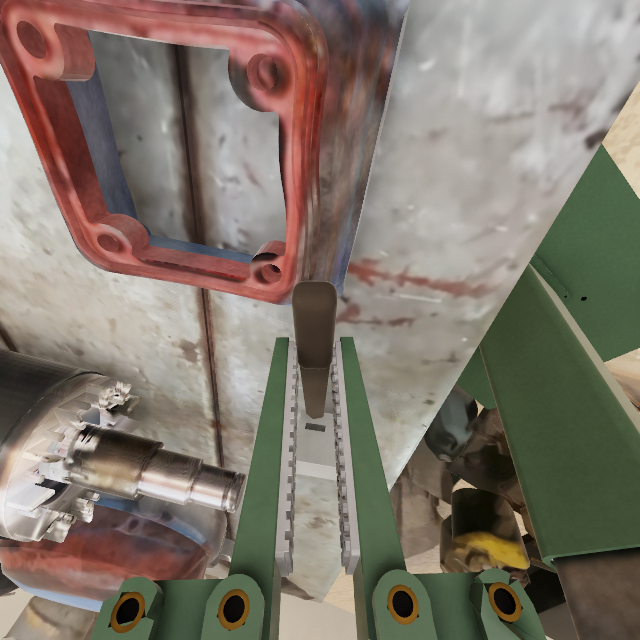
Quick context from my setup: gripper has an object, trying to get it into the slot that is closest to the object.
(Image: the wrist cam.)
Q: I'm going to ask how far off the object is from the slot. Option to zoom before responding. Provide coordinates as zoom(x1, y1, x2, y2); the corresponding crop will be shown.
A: zoom(260, 370, 360, 470)
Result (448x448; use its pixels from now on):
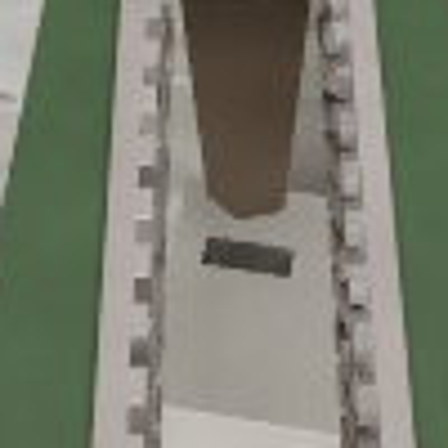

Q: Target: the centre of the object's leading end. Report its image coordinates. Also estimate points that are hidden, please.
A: (244, 215)

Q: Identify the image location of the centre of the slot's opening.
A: (248, 256)

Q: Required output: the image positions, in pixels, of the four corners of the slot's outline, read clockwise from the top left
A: (206, 235), (294, 249), (290, 278), (201, 263)

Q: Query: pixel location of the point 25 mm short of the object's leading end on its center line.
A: (244, 149)

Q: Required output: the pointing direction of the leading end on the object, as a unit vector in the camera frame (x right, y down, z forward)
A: [-0.01, 0.56, 0.83]

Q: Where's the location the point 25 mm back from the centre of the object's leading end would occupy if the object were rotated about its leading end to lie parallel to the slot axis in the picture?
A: (236, 134)

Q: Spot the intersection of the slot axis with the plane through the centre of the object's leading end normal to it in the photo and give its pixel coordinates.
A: (244, 217)

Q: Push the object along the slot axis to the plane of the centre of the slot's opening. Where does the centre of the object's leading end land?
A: (248, 254)

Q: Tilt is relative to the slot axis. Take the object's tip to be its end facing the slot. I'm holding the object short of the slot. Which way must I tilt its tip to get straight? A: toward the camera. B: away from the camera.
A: A

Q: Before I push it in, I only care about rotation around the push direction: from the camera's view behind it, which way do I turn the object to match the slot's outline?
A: Clockwise

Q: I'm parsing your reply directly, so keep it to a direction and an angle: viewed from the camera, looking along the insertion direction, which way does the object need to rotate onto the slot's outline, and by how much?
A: clockwise 9°

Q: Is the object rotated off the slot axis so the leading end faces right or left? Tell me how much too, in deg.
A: 2 deg left
